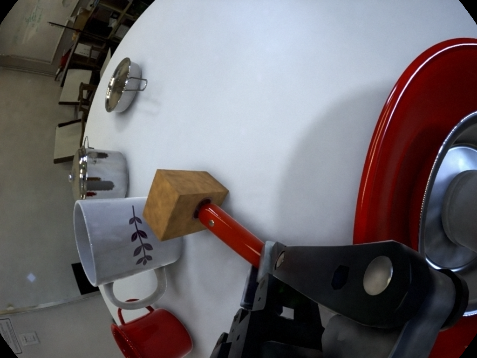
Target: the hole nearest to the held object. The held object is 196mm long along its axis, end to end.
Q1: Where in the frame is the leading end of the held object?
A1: [202, 208]
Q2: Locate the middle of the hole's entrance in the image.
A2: [202, 208]
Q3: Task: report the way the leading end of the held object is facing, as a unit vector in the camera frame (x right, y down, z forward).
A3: [-0.74, -0.47, 0.49]
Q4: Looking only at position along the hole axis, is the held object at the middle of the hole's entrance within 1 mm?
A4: Yes
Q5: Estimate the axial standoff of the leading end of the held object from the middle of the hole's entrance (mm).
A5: 0.1 mm
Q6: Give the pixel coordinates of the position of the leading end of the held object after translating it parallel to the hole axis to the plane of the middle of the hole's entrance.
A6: [202, 208]
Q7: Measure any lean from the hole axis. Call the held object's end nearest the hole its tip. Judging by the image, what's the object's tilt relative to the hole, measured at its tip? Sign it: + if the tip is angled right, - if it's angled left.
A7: -4°
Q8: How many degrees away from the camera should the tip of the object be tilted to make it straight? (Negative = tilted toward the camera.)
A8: -4°
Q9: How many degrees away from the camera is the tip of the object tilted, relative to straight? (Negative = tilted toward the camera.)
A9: 4°
